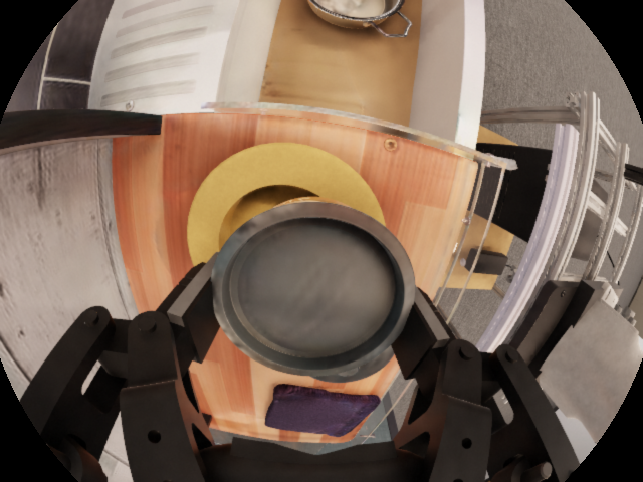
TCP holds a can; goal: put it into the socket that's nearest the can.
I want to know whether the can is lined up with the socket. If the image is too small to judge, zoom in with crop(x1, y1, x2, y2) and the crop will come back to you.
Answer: crop(170, 80, 510, 420)
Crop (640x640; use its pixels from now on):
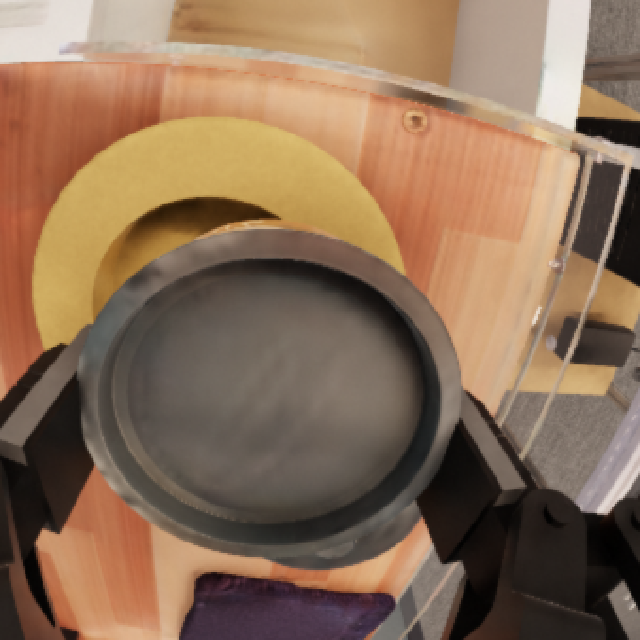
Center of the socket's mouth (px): (210, 324)
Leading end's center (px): (267, 353)
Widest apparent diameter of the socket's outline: 248 px
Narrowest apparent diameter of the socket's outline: 225 px
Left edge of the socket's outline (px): (91, 304)
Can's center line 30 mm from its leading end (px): (268, 430)
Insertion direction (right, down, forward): [-0.03, -0.38, 0.93]
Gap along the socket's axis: 15 mm
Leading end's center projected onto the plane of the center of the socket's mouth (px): (268, 325)
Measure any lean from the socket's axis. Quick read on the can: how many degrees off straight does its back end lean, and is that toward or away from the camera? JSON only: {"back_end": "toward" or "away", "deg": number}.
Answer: {"back_end": "toward", "deg": 3}
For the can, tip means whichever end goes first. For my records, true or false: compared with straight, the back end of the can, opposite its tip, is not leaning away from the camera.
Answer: True
